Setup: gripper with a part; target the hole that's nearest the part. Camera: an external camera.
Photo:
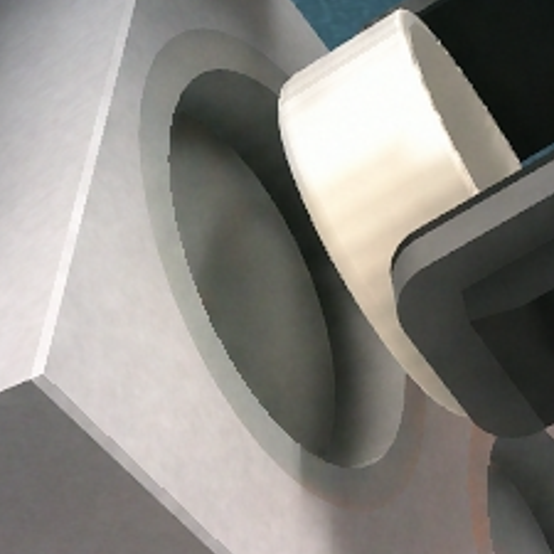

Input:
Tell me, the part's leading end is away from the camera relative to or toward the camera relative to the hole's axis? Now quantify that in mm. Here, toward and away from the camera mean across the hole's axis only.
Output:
away, 3.4 mm
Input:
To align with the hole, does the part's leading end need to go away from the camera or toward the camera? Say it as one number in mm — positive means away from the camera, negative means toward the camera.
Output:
-3.4
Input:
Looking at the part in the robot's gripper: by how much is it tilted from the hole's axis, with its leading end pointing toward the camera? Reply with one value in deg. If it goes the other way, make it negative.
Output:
10
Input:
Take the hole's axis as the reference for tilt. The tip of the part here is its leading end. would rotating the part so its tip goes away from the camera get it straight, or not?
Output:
yes
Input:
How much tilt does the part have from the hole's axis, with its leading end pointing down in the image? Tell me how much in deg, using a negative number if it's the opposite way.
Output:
7
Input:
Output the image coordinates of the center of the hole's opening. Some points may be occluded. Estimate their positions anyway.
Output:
(297, 266)
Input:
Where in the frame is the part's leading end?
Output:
(375, 253)
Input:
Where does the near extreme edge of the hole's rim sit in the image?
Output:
(202, 304)
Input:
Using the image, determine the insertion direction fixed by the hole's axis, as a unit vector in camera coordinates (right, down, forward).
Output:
[-0.86, 0.34, 0.38]
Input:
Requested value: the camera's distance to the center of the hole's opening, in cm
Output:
18.7 cm
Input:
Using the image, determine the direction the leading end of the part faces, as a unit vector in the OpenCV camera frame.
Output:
[-0.85, 0.47, 0.22]
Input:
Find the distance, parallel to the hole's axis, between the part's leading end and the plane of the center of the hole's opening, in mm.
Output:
7.3 mm
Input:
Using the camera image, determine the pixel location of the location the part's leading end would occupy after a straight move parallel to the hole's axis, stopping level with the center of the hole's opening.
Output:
(316, 277)
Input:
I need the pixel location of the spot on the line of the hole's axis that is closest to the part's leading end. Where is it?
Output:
(356, 241)
